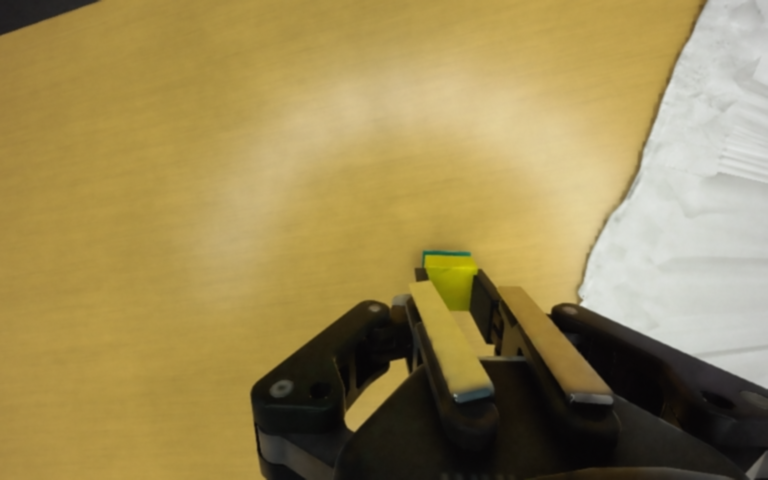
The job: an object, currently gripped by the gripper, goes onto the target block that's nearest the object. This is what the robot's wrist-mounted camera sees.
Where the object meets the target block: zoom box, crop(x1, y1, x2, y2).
crop(410, 220, 510, 320)
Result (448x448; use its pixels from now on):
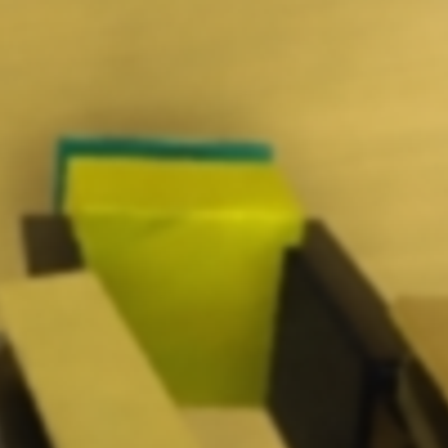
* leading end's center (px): (162, 252)
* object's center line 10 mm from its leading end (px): (174, 292)
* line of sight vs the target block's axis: 5°
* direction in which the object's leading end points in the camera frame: [0.04, -0.36, 0.93]
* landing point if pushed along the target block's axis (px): (160, 243)
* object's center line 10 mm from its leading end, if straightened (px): (164, 260)

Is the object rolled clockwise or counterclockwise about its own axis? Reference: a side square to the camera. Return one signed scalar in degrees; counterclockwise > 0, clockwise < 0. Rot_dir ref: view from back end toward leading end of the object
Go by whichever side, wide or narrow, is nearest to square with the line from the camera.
-20

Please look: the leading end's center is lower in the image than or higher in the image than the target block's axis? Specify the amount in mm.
0.3 mm lower

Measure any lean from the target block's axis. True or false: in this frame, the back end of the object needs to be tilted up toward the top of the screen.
True

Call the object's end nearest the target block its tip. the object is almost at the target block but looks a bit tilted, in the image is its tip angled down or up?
its tip is angled up.

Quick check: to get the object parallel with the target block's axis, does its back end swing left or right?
left

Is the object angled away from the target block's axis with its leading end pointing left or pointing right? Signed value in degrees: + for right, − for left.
-7
